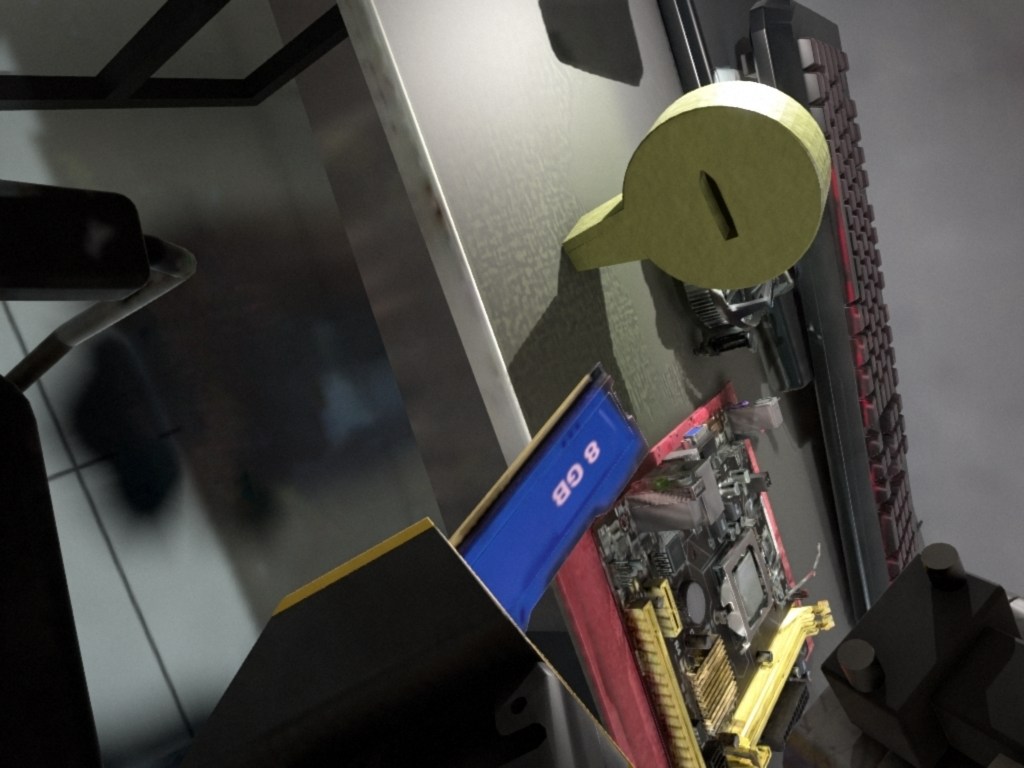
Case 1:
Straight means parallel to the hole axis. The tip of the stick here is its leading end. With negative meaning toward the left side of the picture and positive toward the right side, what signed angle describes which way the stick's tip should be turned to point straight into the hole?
-9.0°
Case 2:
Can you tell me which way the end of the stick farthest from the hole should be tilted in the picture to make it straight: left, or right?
Right
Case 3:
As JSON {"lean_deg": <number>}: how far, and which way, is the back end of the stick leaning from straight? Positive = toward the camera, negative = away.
{"lean_deg": -6.5}
